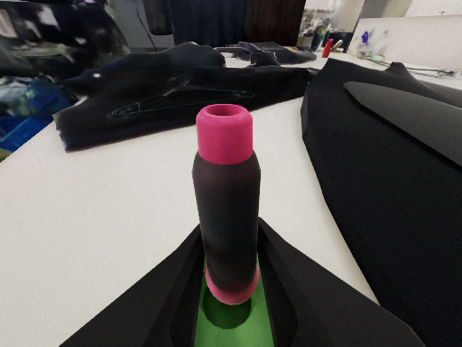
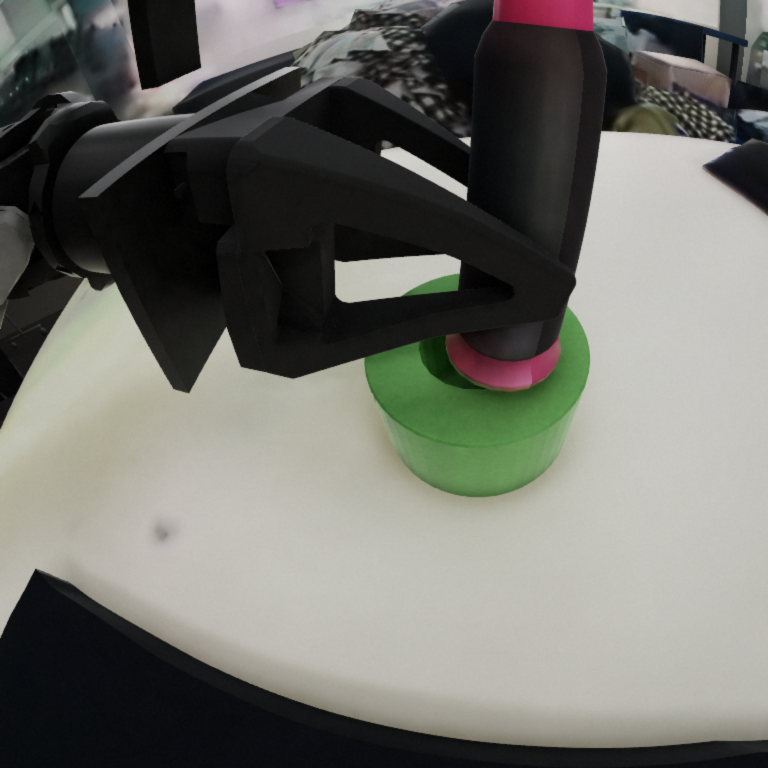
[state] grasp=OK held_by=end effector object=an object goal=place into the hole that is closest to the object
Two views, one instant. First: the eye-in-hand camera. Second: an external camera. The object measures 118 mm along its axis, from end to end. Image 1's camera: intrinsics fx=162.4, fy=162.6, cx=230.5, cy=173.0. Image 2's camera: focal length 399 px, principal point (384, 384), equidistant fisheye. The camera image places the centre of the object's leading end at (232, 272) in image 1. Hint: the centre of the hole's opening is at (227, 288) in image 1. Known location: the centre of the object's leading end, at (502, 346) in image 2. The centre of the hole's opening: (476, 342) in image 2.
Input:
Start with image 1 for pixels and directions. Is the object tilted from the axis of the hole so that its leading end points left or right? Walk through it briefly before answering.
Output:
Leading end at (232, 272)
50 mm back along its center line: (231, 234)
If it were straight, that would be at (234, 241)
The difference has a component of 2.5 px left
At about 1.78 px/mm, that's 2.5 / 1.78 = 1.4 mm
Its back end leans asin(1.4 / 50) = 2° that way, so its leading end points right
Answer: right
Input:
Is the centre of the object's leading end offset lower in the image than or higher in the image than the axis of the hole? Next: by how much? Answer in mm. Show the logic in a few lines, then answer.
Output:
Leading end at (232, 272), hole at (227, 288)
Gap along the axis ≈ 2.7 mm
Pushed straight in, it lands at (232, 273)
Its miss has a component of 15.2 px up in the image
Scale that way ≈ 1.56 px/mm
Offset = 15.2 / 1.56 = 9.7 mm
Answer: higher, 9.7 mm
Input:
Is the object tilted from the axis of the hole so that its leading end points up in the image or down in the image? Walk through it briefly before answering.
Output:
Leading end at (232, 272)
50 mm back along its center line: (231, 234)
If it were straight, that would be at (234, 241)
The difference has a component of 7.3 px up in the image
At about 1.72 px/mm, that's 7.3 / 1.72 = 4.2 mm
Its back end leans asin(4.2 / 50) = 5° that way, so its leading end points down in the image
Answer: down
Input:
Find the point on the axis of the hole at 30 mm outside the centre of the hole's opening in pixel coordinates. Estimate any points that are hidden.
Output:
(227, 274)
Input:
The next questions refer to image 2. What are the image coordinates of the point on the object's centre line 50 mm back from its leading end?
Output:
(518, 223)
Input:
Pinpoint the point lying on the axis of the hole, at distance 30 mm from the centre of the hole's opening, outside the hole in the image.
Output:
(473, 279)
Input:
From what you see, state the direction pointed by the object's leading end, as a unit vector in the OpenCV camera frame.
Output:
[0.12, 0.59, 0.80]
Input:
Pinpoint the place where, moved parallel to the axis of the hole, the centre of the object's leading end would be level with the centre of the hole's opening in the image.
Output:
(502, 351)
